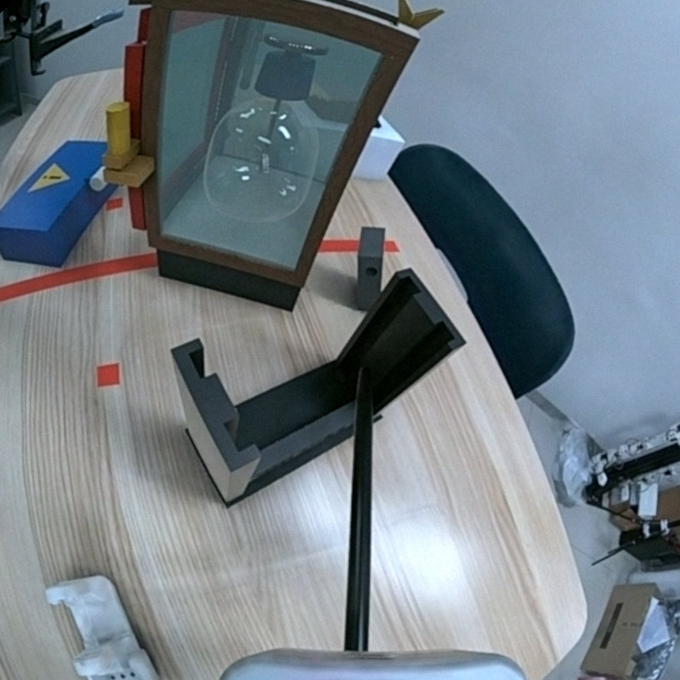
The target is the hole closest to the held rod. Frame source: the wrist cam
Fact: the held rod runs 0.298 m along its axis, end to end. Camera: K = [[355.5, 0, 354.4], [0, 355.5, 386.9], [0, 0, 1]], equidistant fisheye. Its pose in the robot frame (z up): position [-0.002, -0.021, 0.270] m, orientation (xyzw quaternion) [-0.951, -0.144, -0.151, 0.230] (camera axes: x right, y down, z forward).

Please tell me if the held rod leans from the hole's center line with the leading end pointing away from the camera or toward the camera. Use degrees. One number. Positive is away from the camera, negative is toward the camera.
14
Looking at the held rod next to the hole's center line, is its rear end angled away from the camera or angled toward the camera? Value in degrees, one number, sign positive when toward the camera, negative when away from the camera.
14
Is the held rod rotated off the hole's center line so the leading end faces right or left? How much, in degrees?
left, 3°
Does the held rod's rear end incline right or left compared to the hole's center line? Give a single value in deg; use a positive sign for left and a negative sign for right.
-3
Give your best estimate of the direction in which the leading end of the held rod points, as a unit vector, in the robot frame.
[-0.08, 0.97, -0.24]
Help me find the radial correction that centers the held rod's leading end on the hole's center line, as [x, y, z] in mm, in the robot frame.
[-1.2, -0.1, -6.8]
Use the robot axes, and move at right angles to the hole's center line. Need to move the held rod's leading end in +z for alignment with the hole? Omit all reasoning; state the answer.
no
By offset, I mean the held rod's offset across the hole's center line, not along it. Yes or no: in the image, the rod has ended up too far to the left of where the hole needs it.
No
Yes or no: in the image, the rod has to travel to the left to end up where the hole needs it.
Yes
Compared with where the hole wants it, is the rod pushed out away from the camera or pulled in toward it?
Pulled in
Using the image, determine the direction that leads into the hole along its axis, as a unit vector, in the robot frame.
[-0.11, 0.99, 0.00]
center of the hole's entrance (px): (371, 272)
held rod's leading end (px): (365, 368)
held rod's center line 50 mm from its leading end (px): (363, 427)
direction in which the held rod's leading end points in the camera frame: [0.04, -0.76, 0.65]
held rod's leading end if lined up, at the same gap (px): (360, 371)
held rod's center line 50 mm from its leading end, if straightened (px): (358, 435)
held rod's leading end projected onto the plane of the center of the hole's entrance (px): (375, 267)
